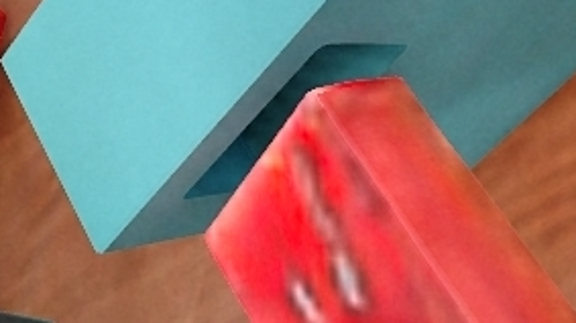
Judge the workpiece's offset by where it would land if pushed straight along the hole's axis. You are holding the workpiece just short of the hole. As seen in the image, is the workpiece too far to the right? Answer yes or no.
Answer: No
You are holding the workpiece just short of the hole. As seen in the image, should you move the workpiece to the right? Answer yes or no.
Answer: Yes
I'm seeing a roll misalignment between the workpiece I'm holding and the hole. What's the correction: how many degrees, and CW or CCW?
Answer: 7° CW
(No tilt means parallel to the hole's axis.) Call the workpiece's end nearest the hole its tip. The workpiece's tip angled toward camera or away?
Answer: away
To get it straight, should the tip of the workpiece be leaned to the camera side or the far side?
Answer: Lean it 2° to the camera side.
